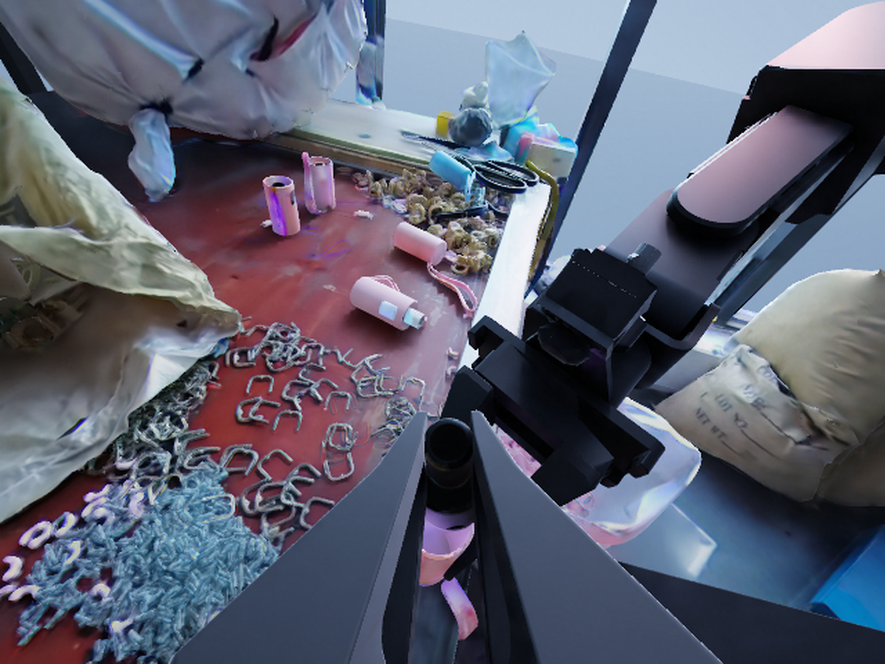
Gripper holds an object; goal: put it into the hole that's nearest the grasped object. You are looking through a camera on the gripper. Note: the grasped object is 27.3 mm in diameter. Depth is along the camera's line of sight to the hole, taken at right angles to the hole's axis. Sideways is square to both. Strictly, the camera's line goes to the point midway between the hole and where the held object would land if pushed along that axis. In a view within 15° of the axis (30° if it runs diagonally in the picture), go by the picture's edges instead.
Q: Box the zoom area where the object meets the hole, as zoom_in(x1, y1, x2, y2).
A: zoom_in(360, 390, 600, 630)
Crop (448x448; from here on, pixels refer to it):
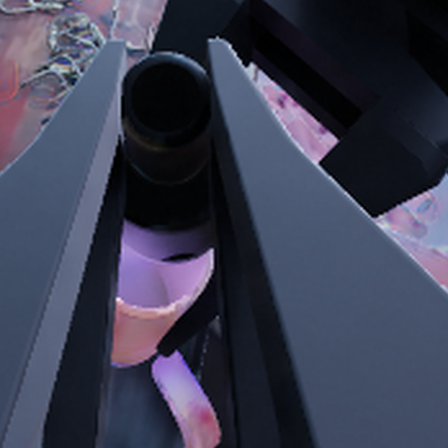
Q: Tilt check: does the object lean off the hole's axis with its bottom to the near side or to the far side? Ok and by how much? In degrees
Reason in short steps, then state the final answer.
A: Bottom at [169, 191]
50 mm back along its center line: [165, 103]
If it were straight, that would be at [220, 70]
The difference has a component of 50.0 px to the near side
At about 5.79 px/mm, that's 50.0 / 5.79 = 8.6 mm
Its top leans asin(8.6 / 50) = 10° that way, so its bottom points to the far side
So: 10 deg to the far side
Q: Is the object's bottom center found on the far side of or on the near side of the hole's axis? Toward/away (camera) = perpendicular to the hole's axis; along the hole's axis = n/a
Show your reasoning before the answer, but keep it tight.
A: Bottom at [169, 191], hole at [150, 239]
Gap along the axis ≈ 24.4 mm
Pushed straight in, it lands at [153, 230]
Its miss has a component of 9.2 px to the far side
Scale that way ≈ 4.46 px/mm
Offset = 9.2 / 4.46 = 2.1 mm
So: Far side
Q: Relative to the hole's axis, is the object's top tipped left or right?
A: Left
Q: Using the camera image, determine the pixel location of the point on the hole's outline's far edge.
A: [173, 184]
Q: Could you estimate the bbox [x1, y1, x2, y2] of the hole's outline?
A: [91, 179, 208, 307]
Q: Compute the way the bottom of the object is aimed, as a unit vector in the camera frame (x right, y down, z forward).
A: [0.03, 0.62, 0.78]
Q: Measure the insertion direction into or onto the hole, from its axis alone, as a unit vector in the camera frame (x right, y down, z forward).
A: [-0.14, 0.70, 0.70]
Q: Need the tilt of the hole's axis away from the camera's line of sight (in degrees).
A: 19
